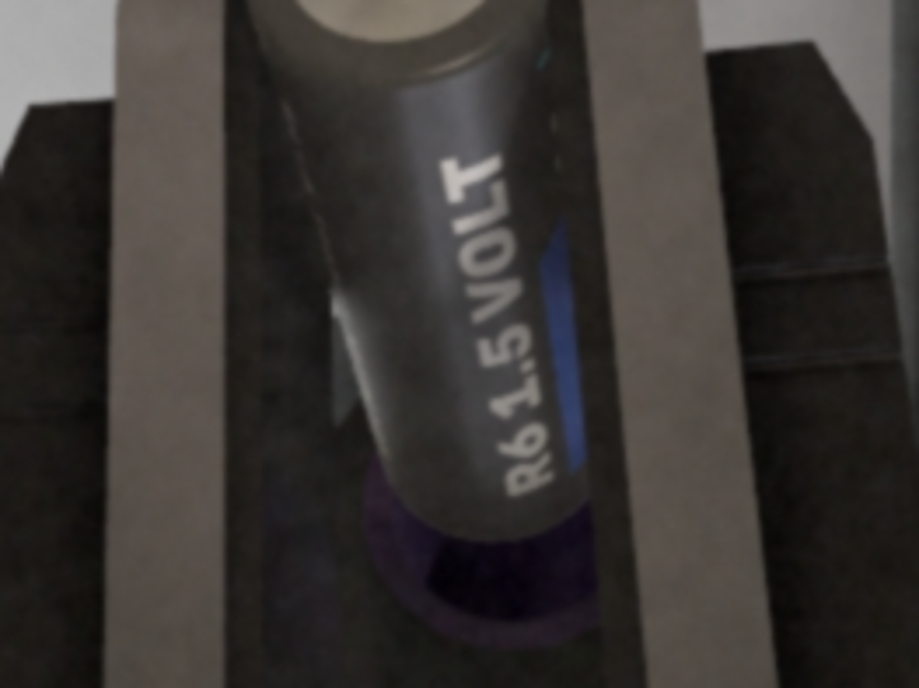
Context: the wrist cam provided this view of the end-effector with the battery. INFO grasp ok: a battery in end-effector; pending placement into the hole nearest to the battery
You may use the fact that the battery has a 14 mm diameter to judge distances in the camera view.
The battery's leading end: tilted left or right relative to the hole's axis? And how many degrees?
right, 1°
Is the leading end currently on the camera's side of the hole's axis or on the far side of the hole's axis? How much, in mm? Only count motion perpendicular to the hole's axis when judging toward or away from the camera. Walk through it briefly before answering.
Leading end at (495, 439), hole at (511, 502)
Gap along the axis ≈ 4.7 mm
Pushed straight in, it lands at (500, 466)
Its miss has a component of 37.1 px away from the camera
Scale that way ≈ 15.41 px/mm
Offset = 37.1 / 15.41 = 2.4 mm
Final answer: far side, 2.4 mm
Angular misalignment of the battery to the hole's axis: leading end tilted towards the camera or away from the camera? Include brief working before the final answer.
If it were straight, the battery would be seen about 21° from end-on
It's seen about 27° from end-on
Its rear end leans 27 - 21 = 6° away from the camera, so its leading end points towards the camera
Final answer: towards
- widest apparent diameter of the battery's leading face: 232 px
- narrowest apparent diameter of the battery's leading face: 207 px
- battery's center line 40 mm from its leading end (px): (418, 58)
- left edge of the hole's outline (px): (391, 522)
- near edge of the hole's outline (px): (532, 619)
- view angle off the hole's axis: 19°
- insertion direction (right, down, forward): [0.14, 0.47, 0.87]
